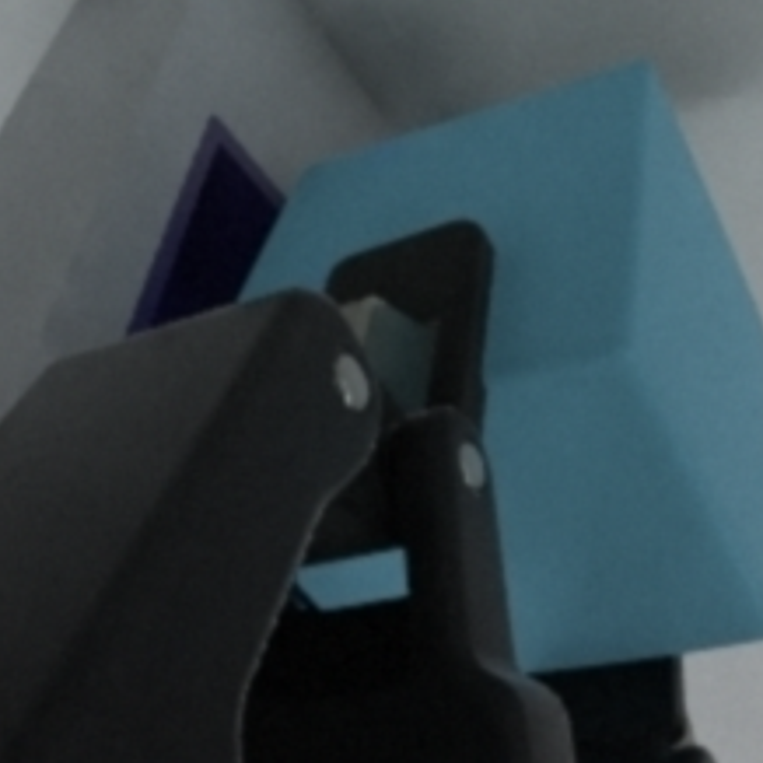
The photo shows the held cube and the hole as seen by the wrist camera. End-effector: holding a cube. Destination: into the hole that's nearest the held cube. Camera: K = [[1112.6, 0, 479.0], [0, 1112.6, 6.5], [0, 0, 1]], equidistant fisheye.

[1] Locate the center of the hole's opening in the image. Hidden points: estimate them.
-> [286, 415]
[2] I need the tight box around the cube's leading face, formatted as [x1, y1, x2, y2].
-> [164, 164, 462, 687]
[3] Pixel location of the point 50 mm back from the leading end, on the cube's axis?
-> [650, 359]
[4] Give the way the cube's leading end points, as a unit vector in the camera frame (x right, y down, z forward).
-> [-0.89, 0.32, 0.33]
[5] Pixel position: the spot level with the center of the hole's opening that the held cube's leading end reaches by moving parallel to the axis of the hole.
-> [319, 427]
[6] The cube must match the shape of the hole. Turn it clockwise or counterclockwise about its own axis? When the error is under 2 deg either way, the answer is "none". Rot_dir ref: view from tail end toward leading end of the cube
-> counterclockwise
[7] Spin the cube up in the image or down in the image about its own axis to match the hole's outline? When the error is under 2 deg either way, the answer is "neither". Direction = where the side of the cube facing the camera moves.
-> down
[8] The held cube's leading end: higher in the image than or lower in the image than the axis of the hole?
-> lower
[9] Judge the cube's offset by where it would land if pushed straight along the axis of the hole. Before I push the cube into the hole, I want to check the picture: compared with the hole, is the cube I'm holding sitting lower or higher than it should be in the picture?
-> lower
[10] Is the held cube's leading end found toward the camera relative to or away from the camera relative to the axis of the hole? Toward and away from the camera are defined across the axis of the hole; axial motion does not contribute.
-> away
